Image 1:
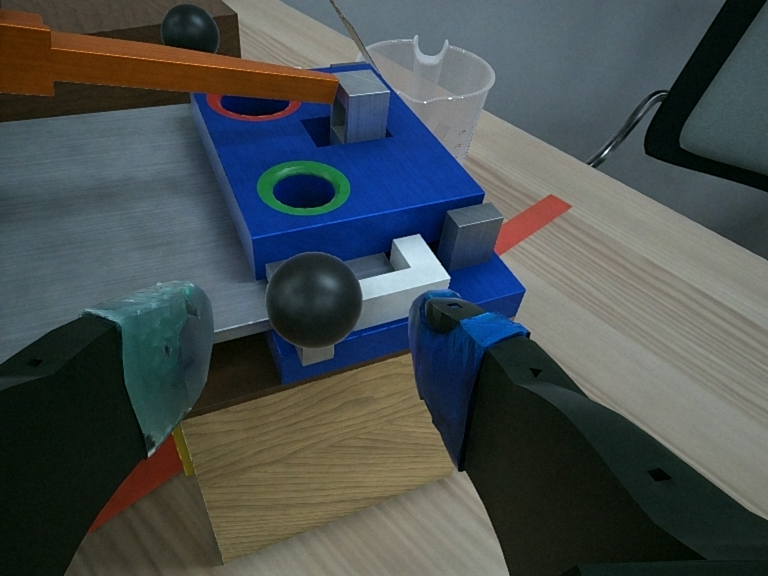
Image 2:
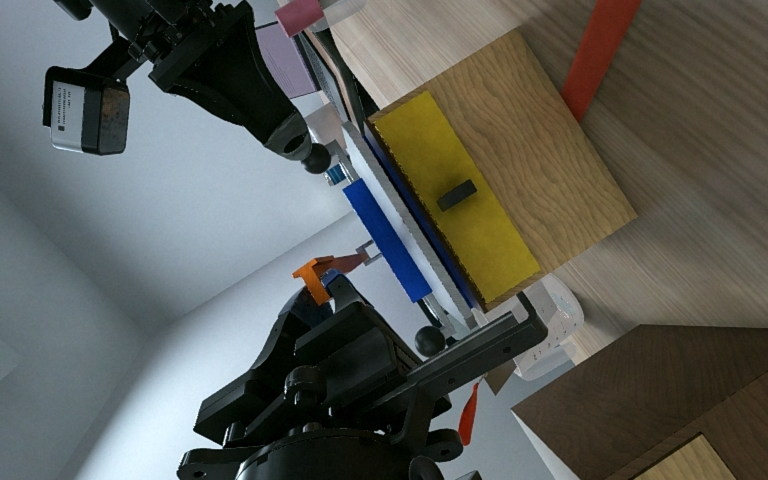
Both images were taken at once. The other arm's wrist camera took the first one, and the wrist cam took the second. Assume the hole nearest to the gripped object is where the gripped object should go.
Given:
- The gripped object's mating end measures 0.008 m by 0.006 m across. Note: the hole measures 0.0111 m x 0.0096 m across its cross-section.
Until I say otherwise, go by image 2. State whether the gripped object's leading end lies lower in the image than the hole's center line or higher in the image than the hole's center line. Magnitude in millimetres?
6.2 mm lower
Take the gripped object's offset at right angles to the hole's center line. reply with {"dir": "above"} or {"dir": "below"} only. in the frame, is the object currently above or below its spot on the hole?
{"dir": "below"}
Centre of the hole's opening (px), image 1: (339, 118)
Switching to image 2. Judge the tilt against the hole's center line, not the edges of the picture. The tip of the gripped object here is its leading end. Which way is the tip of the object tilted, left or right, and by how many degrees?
Right, 15 degrees
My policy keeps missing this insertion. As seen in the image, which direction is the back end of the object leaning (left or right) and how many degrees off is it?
Left, 15 degrees
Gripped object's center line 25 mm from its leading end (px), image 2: (353, 259)
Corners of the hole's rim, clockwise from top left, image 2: (363, 248), (376, 240), (382, 251), (370, 259)
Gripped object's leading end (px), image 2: (363, 257)
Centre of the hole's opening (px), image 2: (373, 249)
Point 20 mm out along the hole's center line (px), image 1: (280, 126)
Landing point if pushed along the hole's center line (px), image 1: (339, 88)
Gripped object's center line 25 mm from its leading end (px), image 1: (260, 81)
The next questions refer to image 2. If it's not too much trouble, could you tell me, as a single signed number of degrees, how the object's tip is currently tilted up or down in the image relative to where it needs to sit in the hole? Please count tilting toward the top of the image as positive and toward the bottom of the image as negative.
+3°
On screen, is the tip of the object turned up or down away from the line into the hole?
up
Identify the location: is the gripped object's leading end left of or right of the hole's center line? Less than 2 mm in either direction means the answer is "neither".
Left
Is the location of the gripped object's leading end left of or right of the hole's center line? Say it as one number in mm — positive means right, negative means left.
-7.8
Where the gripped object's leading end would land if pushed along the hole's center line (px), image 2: (363, 257)
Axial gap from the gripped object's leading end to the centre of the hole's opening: 1.8 mm
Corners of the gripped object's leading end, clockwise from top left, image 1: (333, 73), (340, 80), (334, 104), (327, 97)
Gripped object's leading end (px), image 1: (334, 89)
